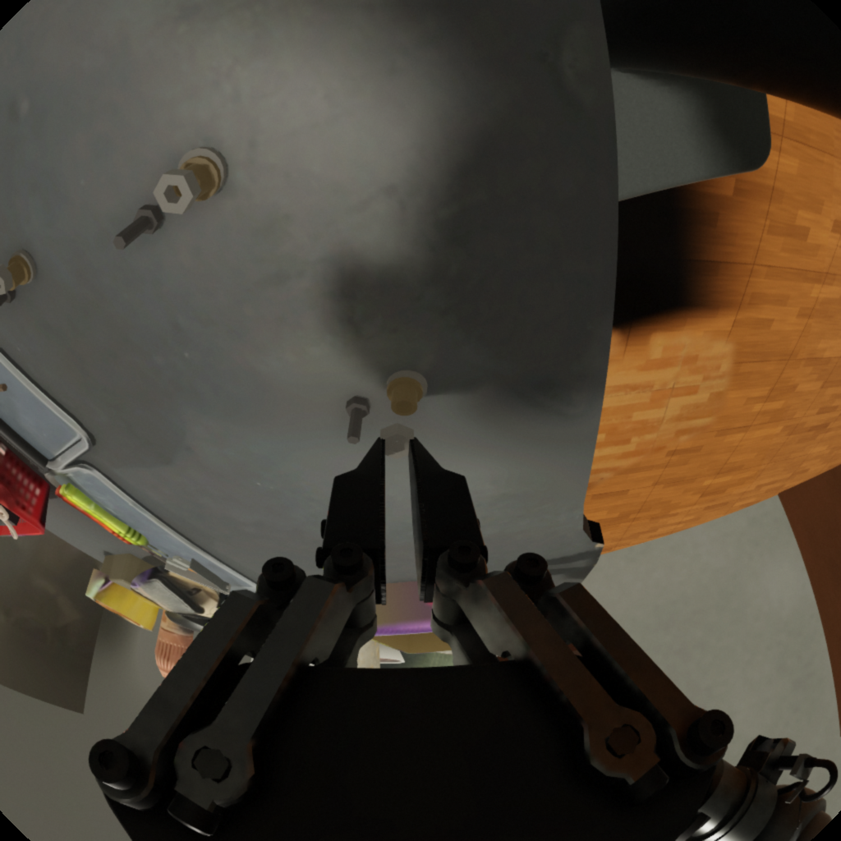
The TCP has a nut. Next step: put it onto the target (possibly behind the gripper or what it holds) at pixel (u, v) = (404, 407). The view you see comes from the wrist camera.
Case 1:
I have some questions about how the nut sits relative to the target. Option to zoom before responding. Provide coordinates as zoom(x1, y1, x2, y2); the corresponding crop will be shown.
zoom(340, 360, 440, 460)
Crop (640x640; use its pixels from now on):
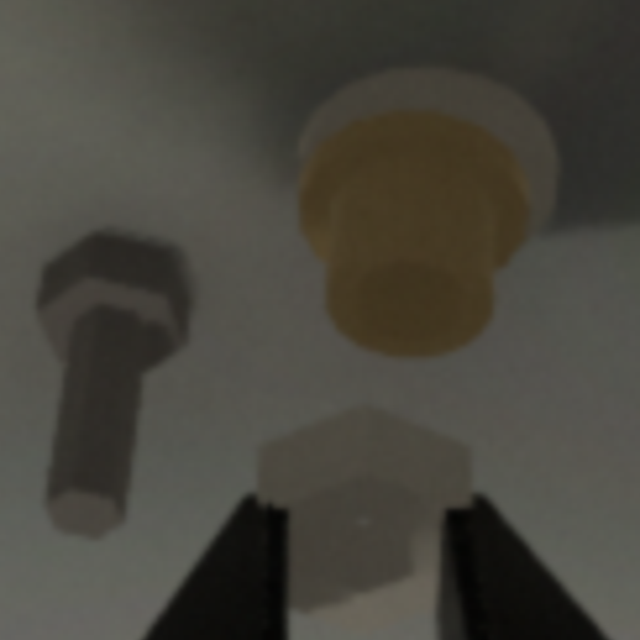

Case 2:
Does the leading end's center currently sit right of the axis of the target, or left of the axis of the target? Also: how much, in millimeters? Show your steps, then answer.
Leading end at (362, 487), target at (410, 302)
Gap along the axis ≈ 15.2 mm
Pushed straight on, it lands at (374, 282)
Its miss has a component of 36.9 px left
Scale that way ≈ 17.19 px/mm
Offset = 36.9 / 17.19 = 2.1 mm
So: Left, 2.1 mm

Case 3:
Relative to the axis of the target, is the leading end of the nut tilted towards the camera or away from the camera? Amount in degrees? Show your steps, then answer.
If it were straight, the nut would be seen about 52° from end-on
It's seen about 47° from end-on
Its rear end leans 52 - 47 = 5° towards the camera, so its leading end points away from the camera
So: Away, 5 deg

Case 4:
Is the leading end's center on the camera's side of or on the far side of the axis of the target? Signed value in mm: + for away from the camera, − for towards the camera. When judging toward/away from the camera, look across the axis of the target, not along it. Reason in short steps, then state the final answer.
Leading end at (362, 487), target at (410, 302)
Gap along the axis ≈ 15.2 mm
Pushed straight on, it lands at (374, 282)
Its miss has a component of 18.8 px towards the camera
Scale that way ≈ 11.67 px/mm
Offset = 18.8 / 11.67 = 1.6 mm
So: -1.6

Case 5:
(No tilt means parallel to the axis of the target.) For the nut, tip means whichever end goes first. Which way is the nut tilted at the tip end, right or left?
Left

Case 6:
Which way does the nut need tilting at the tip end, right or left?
Right
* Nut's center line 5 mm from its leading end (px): (364, 557)
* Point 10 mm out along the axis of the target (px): (404, 434)
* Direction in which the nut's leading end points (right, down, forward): [-0.06, -0.71, 0.70]
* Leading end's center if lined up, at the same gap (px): (401, 507)
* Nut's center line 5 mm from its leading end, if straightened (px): (358, 561)
